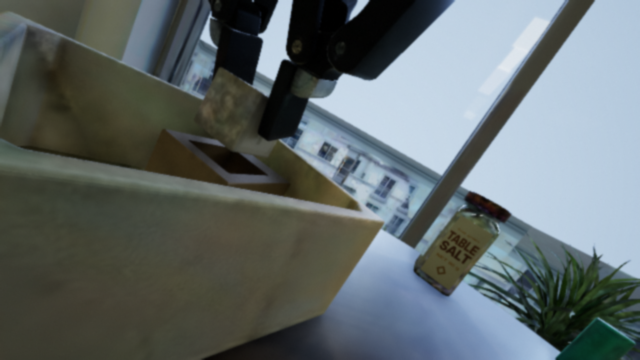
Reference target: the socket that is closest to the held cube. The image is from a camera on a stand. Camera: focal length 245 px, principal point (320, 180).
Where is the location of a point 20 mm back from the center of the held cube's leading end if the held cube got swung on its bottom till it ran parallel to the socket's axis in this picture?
(249, 107)
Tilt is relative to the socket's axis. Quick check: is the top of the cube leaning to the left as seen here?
No.
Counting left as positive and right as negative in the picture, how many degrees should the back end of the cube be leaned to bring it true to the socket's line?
2°
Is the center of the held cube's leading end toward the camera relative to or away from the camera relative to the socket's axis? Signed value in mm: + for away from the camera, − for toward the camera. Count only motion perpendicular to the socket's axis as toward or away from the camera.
2
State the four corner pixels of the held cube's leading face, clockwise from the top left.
(191, 120), (233, 132), (267, 158), (230, 152)
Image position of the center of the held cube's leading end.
(232, 141)
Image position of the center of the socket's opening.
(231, 158)
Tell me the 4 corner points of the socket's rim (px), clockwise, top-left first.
(187, 139), (232, 148), (268, 175), (228, 173)
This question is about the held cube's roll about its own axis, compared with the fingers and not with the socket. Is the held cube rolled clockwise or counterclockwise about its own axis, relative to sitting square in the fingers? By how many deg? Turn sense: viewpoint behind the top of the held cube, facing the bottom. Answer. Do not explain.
0°
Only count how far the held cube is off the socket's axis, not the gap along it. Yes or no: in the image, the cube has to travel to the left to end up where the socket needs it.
No
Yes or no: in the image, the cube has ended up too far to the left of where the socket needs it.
Yes
